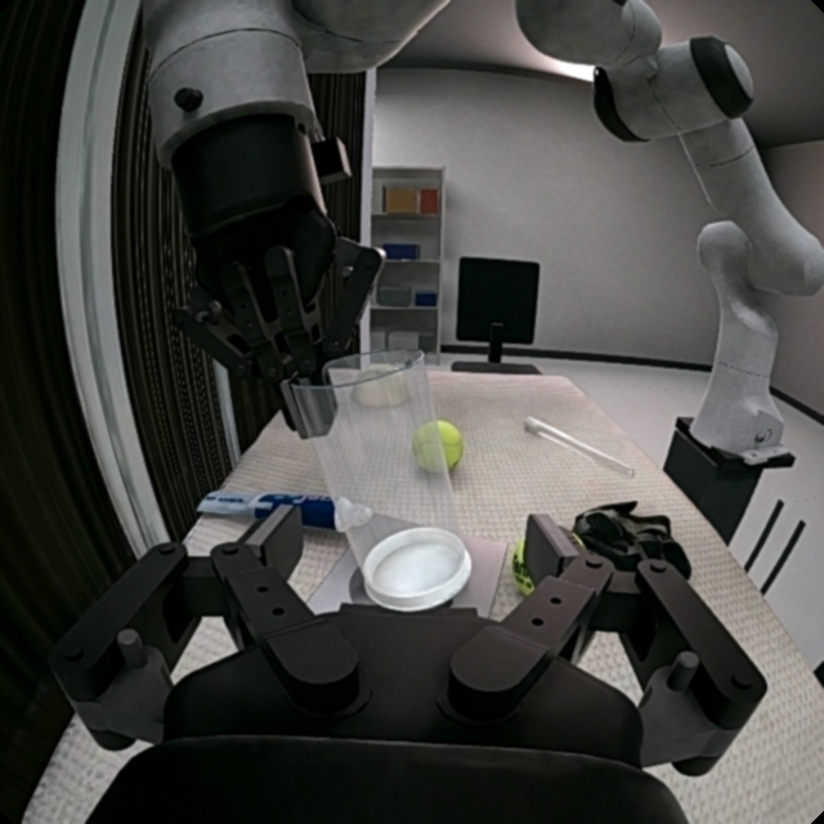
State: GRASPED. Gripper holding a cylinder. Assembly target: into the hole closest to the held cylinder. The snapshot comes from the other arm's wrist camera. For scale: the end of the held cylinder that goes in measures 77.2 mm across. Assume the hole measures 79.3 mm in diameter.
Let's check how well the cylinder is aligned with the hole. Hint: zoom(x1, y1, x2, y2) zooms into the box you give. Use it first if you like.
zoom(250, 290, 630, 670)
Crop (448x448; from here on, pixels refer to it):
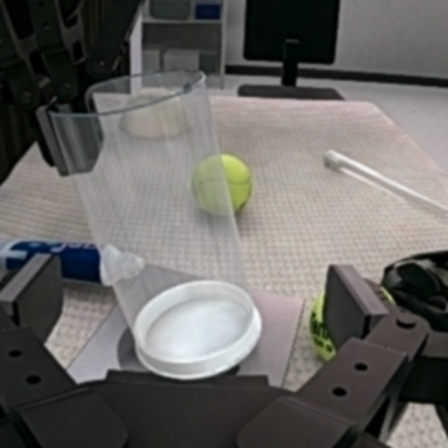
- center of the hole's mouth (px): [180, 349]
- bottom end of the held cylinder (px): [197, 333]
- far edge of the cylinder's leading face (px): [198, 295]
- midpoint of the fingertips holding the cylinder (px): [76, 154]
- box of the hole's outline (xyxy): [117, 307, 243, 398]
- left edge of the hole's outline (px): [117, 346]
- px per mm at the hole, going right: 1.6
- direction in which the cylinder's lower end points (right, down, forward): [0.22, 0.92, 0.33]
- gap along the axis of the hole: 16 mm
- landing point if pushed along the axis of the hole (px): [197, 351]
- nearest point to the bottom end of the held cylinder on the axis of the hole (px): [180, 331]
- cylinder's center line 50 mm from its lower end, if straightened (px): [200, 270]
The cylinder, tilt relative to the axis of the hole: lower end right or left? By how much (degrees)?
right, 13.9 deg
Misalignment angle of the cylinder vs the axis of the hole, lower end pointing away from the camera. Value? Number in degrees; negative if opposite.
-2.9
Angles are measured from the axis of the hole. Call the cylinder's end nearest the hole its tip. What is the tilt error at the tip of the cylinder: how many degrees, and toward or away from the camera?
2.9° toward the camera
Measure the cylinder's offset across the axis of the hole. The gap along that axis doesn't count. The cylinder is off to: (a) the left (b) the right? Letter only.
b
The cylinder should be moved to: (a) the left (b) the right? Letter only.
a
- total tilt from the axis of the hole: 14.2 deg
